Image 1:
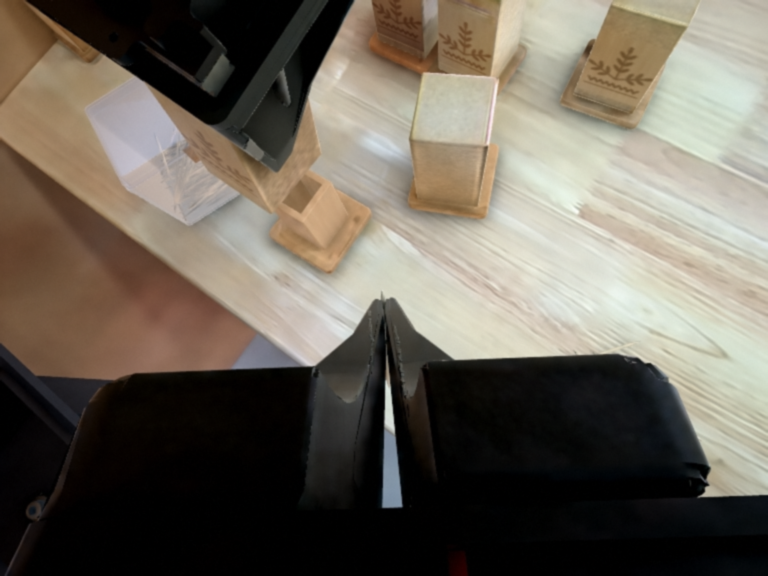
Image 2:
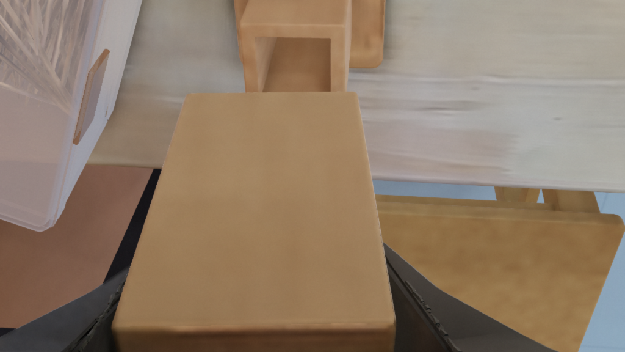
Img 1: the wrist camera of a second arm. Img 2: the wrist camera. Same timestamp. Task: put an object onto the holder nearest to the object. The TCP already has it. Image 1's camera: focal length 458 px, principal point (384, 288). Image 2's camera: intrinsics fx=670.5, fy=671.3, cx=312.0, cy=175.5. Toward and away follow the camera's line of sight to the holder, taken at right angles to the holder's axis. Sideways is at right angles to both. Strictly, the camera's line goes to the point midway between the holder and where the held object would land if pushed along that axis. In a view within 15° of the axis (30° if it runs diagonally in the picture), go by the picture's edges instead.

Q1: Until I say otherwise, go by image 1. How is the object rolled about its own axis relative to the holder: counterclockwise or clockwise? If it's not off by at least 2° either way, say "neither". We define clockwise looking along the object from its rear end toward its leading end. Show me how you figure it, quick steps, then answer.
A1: Across its leading end, its midline runs from (238, 193) to (290, 132)
Matched to the holder, that would run from (239, 193) to (290, 132)
So it's rolled about 1° clockwise
Final answer: neither

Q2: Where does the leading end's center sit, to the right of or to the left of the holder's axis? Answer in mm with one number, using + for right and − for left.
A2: -4.9

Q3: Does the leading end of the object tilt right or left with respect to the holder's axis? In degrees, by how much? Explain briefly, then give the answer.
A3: Leading end at (265, 162)
10 mm back along its center line: (260, 151)
If it were straight, that would be at (257, 152)
The difference has a component of 2.4 px right
At about 2.02 px/mm, that's 2.4 / 2.02 = 1.2 mm
Its rear end leans asin(1.2 / 10) = 7° that way, so its leading end points left
Final answer: Left, 7°

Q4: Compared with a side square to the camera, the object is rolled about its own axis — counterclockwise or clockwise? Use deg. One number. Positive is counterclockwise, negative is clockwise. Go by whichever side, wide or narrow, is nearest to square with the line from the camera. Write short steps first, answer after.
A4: Across its leading end, its midline runs from (238, 193) to (290, 132)
Square to the camera, that would run from (226, 178) to (303, 146)
So it's rolled about 29° counterclockwise
Final answer: 29

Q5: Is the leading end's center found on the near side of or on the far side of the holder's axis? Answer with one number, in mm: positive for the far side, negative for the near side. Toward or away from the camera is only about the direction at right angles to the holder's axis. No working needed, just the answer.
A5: -1.1

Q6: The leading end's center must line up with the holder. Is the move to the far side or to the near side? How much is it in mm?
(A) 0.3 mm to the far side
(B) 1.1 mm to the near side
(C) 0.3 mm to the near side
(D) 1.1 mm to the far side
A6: D

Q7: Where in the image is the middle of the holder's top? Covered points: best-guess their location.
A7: (296, 190)

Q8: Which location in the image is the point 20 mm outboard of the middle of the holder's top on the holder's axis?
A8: (285, 174)

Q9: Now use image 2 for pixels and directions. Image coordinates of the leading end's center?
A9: (274, 165)

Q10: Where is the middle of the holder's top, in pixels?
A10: (293, 70)

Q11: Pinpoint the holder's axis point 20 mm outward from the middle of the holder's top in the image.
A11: (286, 105)

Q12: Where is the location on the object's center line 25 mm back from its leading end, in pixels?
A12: (272, 223)

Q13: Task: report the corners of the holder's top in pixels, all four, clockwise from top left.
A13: (237, 22), (346, 24), (345, 115), (246, 112)

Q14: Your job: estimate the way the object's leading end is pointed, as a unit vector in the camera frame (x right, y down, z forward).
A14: [-0.02, -0.54, 0.84]

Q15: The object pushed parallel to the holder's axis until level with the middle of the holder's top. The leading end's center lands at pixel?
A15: (292, 85)

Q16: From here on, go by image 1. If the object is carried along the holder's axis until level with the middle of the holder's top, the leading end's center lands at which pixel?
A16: (290, 196)
